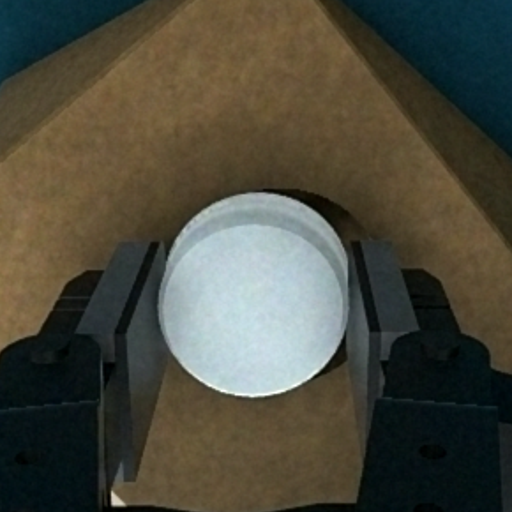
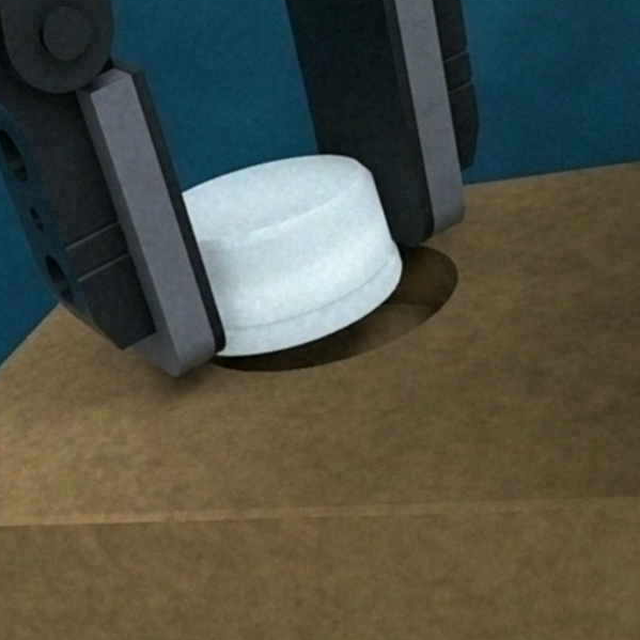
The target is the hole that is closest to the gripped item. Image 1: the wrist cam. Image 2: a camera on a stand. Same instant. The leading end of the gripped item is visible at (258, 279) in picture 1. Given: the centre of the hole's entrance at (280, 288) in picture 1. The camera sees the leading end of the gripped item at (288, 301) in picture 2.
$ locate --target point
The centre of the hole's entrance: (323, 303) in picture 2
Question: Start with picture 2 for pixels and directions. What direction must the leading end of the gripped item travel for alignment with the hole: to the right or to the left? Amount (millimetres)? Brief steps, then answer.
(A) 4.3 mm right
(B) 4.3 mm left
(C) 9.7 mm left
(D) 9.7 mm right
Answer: Leading end at (288, 301), hole at (323, 303)
Gap along the axis ≈ 1.5 mm
Pushed straight in, it lands at (291, 311)
Its miss has a component of 32.9 px to the left
Scale that way ≈ 7.6 px/mm
Offset = 32.9 / 7.6 = 4.3 mm
Answer: A
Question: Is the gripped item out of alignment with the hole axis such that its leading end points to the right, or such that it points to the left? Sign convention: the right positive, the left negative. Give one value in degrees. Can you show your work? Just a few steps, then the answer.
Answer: Leading end at (288, 301)
10 mm back along its center line: (267, 232)
If it were straight, that would be at (268, 232)
The difference has a component of 1.7 px to the left
At about 7.81 px/mm, that's 1.7 / 7.81 = 0.2 mm
Its tail end leans asin(0.2 / 10) = 1° that way, so its leading end points to the right
Answer: +1
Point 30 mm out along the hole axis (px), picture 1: (283, 355)
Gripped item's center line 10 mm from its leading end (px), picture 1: (256, 298)
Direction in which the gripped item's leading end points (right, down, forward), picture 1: [-0.04, -0.25, 0.97]
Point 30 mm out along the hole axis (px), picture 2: (263, 84)
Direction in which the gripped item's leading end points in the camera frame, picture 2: [0.30, 0.83, 0.47]
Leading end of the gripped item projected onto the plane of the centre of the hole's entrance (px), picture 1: (258, 277)
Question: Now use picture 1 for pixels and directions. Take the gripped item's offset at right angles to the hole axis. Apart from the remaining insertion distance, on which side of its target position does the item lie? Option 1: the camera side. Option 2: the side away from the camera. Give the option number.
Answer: 1
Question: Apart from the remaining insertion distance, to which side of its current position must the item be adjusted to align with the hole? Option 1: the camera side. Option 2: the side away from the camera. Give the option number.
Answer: 2
